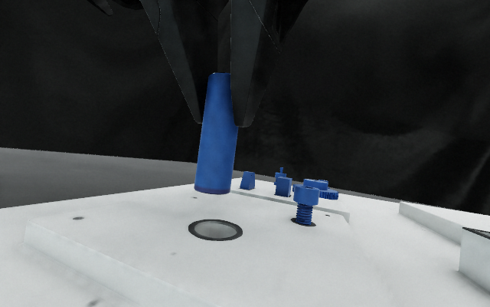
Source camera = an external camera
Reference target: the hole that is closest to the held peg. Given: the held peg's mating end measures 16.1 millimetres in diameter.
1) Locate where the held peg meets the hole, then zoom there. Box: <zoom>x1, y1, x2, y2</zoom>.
<zoom>50, 50, 290, 290</zoom>
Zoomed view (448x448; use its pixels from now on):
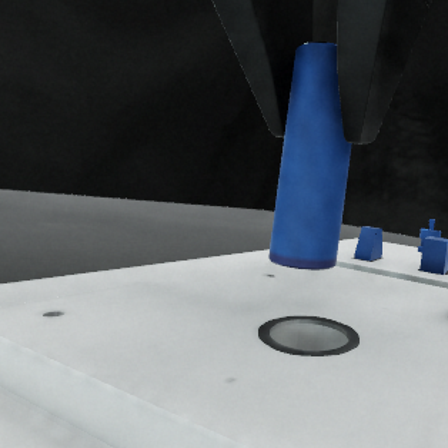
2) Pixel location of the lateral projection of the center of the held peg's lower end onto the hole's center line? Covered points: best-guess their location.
(318, 271)
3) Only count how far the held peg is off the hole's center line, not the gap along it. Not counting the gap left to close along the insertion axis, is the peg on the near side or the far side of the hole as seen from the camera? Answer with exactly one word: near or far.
far
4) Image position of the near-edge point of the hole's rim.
(308, 350)
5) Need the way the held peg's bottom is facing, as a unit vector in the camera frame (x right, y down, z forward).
[-0.13, 0.99, -0.02]
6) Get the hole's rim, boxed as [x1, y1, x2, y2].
[269, 319, 349, 350]
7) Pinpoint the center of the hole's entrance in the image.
(310, 333)
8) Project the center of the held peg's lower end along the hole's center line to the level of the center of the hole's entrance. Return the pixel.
(295, 319)
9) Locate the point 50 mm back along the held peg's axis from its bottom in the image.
(329, 56)
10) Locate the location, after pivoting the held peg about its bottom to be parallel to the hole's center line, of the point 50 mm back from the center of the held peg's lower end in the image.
(329, 57)
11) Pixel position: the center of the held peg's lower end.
(302, 262)
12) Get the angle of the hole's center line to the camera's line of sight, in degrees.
69 degrees
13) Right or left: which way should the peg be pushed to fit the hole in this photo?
It should be pushed to the right.
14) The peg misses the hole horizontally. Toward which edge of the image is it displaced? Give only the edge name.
left
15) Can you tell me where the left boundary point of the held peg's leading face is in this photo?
(268, 259)
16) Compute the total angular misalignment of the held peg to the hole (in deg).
1 degree
